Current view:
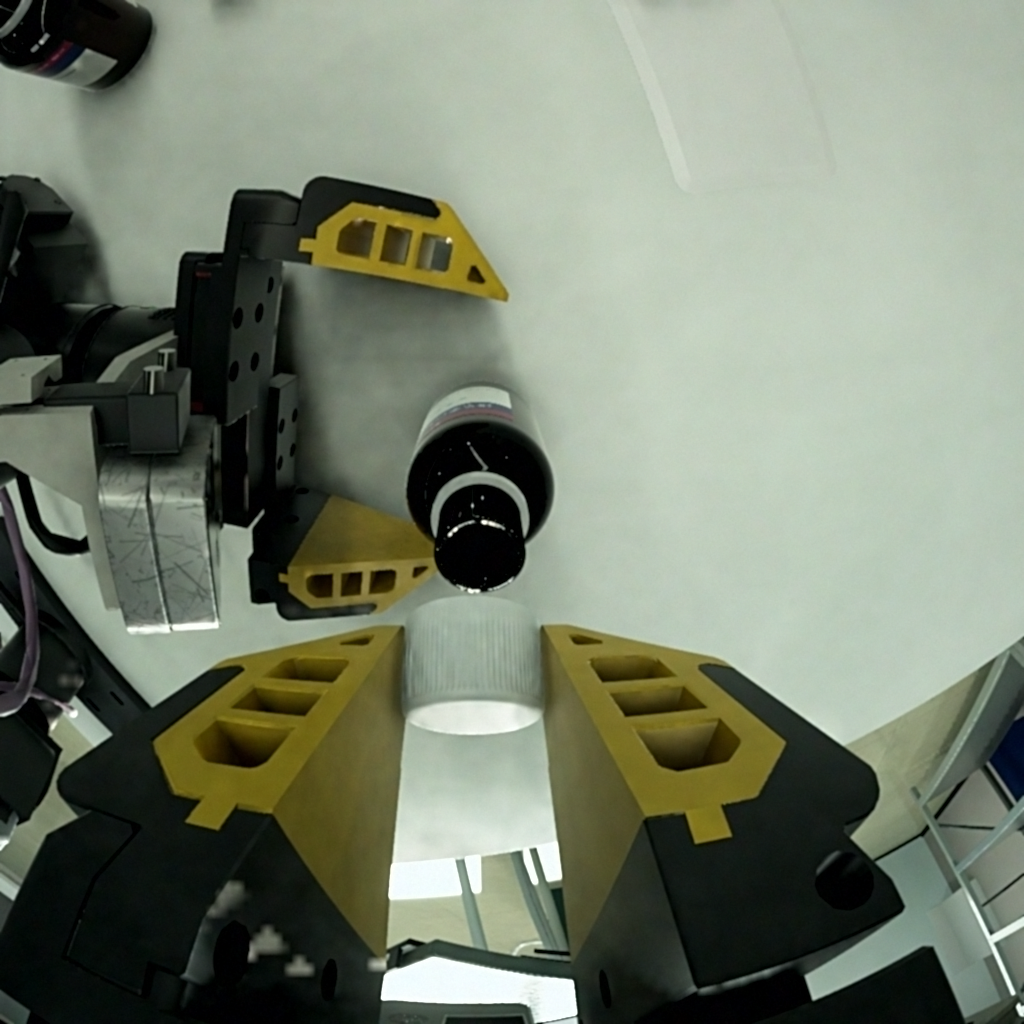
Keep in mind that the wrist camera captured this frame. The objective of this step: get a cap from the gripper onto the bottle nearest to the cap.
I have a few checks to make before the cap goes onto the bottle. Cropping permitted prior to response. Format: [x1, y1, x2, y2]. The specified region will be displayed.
[330, 460, 610, 740]
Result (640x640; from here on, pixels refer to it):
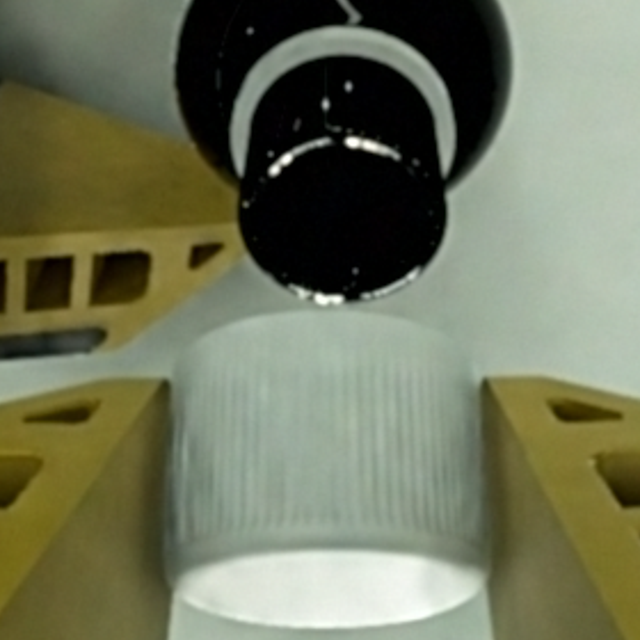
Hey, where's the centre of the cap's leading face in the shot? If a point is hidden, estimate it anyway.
[324, 382]
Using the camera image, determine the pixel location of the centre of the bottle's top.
[342, 218]
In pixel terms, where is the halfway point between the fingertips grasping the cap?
[327, 431]
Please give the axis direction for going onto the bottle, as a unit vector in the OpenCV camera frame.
[-0.05, -0.46, 0.89]
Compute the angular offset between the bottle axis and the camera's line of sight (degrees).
32.3
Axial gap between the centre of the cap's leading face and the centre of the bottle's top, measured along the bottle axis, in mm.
27.6 mm
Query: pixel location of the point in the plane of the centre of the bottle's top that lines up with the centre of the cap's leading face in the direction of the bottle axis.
[327, 218]
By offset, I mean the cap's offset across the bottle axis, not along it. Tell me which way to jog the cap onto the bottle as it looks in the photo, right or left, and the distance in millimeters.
Right, 1.6 millimeters
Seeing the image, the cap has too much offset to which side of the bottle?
The left
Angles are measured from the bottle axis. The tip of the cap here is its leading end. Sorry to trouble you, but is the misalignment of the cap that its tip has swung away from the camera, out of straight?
No
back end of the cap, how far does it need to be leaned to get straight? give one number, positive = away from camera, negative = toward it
-23.9°
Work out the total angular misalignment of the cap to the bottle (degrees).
24.0
